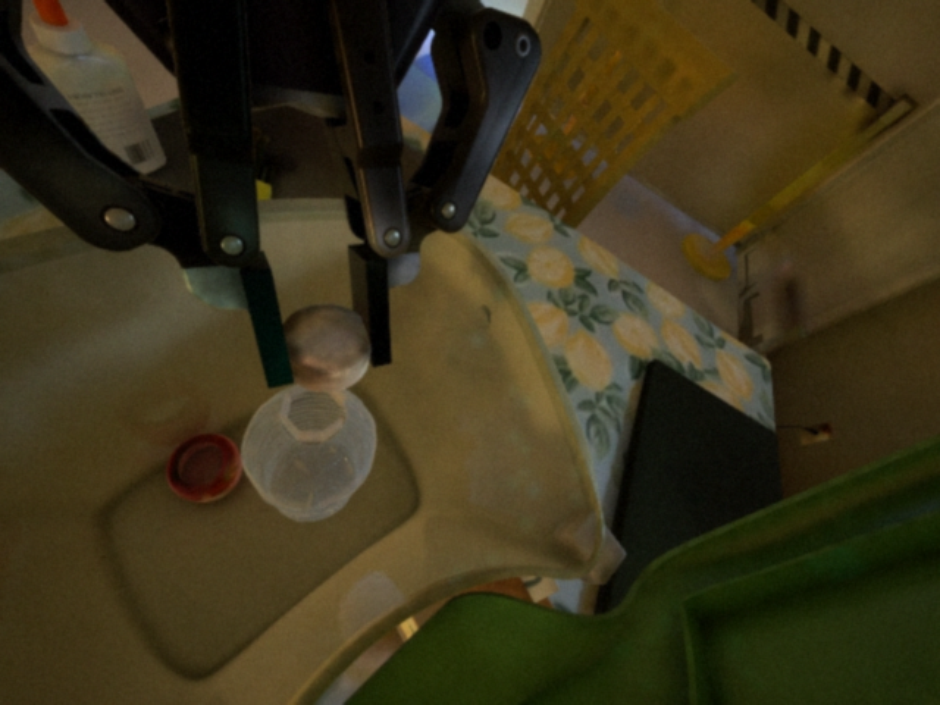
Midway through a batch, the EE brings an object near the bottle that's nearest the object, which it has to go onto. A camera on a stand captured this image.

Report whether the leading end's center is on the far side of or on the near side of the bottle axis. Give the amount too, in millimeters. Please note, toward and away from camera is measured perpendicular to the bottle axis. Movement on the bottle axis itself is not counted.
12.0 mm to the far side
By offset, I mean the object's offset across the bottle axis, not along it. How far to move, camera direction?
12.0 mm toward the camera.
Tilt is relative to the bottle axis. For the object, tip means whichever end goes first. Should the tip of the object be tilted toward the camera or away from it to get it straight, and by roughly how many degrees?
Away from the camera, 5.7°
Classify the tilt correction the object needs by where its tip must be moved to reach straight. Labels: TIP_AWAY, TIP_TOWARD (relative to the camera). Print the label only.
TIP_AWAY
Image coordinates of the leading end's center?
(327, 358)
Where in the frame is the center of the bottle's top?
(314, 406)
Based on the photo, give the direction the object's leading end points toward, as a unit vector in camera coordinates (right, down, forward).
[-0.31, 0.53, 0.79]
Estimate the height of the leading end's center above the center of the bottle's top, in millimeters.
16.6
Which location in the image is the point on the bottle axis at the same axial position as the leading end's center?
(314, 390)
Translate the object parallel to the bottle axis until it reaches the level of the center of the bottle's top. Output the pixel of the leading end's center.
(326, 376)
